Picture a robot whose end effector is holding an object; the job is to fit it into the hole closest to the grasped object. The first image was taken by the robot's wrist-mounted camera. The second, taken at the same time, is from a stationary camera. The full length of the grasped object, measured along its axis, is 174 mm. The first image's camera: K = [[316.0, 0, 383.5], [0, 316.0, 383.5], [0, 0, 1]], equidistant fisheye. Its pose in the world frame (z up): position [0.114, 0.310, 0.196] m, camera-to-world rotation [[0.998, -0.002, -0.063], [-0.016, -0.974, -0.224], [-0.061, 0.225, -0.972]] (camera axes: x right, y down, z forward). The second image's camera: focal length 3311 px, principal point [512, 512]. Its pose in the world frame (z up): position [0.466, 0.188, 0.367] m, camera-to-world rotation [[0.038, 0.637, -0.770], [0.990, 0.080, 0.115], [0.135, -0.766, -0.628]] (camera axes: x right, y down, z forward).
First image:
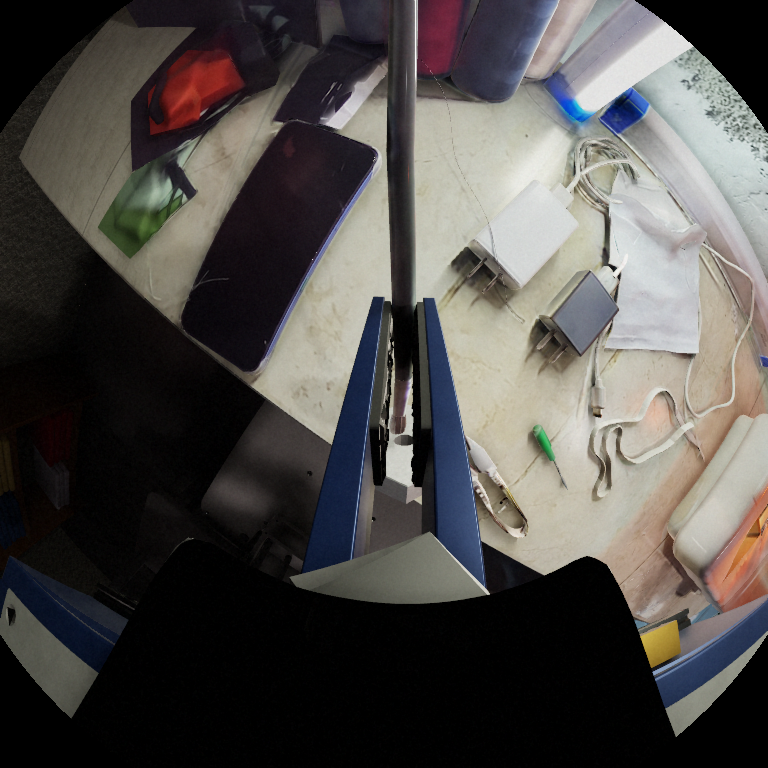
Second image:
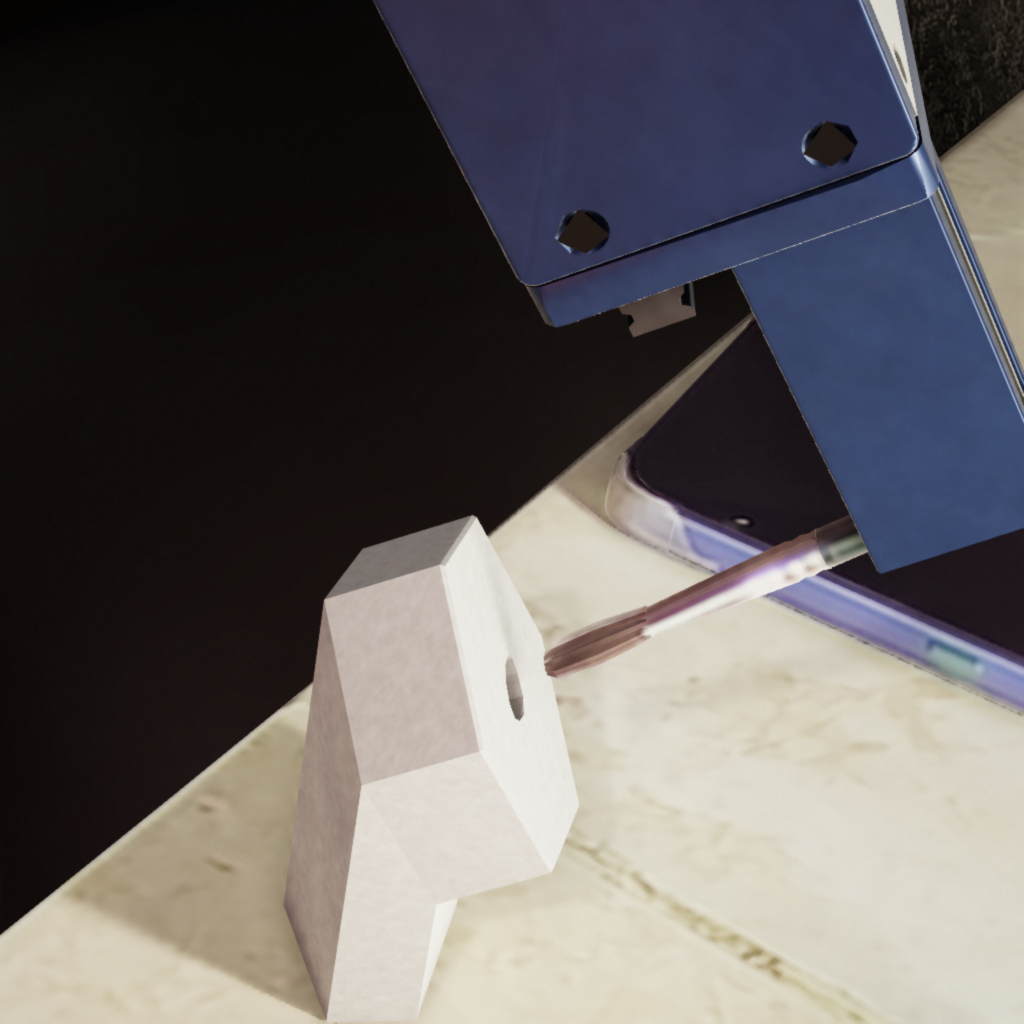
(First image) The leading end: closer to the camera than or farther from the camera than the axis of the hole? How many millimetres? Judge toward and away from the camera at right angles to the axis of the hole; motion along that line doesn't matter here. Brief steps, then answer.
The first image: leading end at [397, 433], hole at [404, 440]
The second image: leading end at [546, 664], hole at [514, 689]
Let g be the gap along the axis, d the offset away from the first image's camera, and s the offset to the right in the first image
s ≈ -4.1 mm
In the first image it looks 3.3 mm out along the axis: 0.61 g + 0.79 d + 0.02 s = 3.3
In the second image it looks 5.5 mm out along the axis: 0.97 g + 0.15 d - 0.18 s = 5.5
Solving: g = 4.8 mm, d = 0.6 mm
Answer: Farther, 0.6 mm
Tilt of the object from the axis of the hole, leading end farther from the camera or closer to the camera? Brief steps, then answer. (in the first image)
If it were straight, the object would be seen about 39° from end-on
It's seen about 30° from end-on
Its back end leans 39 - 30 = 9° closer to the camera, so its leading end points farther from the camera
Answer: Farther
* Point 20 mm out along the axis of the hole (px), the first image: [406, 413]
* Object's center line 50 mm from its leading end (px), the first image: [399, 365]
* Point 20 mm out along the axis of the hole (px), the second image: [644, 651]
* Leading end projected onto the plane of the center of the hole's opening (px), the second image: [515, 673]
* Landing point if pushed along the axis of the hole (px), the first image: [397, 439]
